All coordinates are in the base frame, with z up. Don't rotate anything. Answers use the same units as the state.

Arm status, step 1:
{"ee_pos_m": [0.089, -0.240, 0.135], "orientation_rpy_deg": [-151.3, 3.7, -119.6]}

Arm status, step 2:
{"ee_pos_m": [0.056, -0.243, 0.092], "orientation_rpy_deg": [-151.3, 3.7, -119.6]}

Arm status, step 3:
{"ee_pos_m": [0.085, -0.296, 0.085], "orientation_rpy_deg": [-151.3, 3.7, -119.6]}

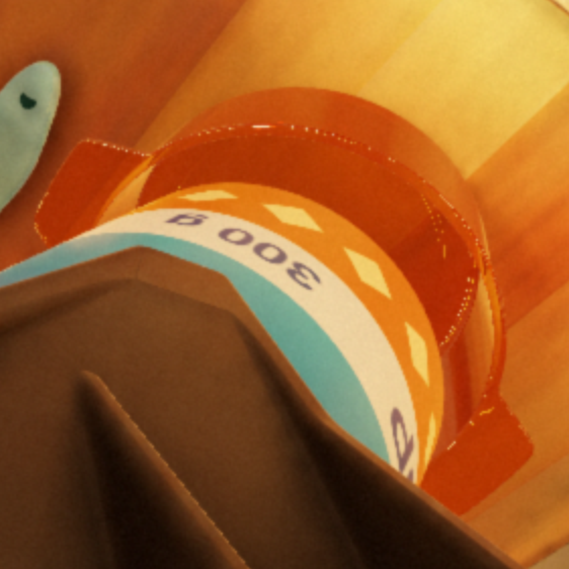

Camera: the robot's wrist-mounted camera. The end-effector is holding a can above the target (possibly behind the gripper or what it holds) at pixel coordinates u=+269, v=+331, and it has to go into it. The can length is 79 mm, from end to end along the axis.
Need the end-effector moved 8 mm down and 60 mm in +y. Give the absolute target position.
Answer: [0.085, -0.236, 0.077]
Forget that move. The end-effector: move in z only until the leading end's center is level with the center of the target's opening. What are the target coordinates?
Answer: [0.085, -0.296, 0.060]
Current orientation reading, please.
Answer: [-151.3, 3.7, -119.6]
